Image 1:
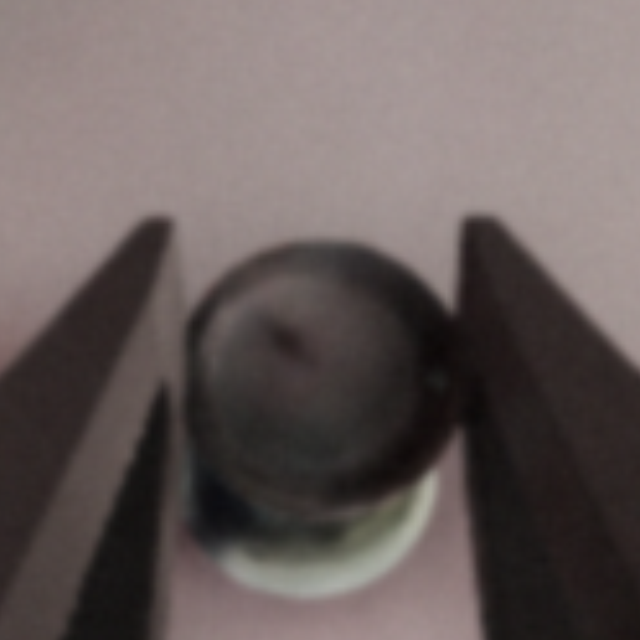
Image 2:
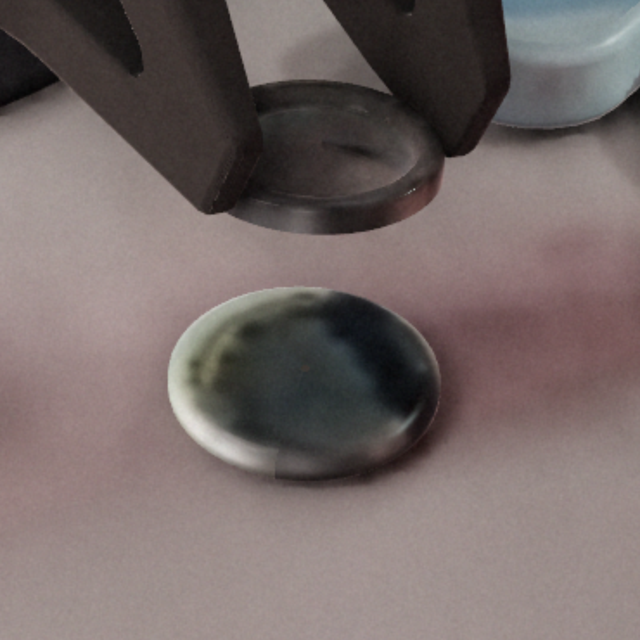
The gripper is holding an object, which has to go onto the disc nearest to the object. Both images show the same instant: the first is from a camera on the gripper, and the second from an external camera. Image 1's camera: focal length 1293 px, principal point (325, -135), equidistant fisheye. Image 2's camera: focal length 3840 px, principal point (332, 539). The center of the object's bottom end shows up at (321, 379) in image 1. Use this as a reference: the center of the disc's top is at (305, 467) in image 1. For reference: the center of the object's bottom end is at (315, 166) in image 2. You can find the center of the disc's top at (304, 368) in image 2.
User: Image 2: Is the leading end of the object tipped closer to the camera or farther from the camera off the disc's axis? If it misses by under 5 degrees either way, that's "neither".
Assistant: closer
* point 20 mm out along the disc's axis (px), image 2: (311, 228)
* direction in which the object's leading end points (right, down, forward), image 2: [-0.04, 0.80, 0.59]
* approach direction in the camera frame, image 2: [-0.04, 0.71, 0.70]
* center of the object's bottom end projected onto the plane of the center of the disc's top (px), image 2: (306, 370)
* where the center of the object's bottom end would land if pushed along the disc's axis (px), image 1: (305, 463)
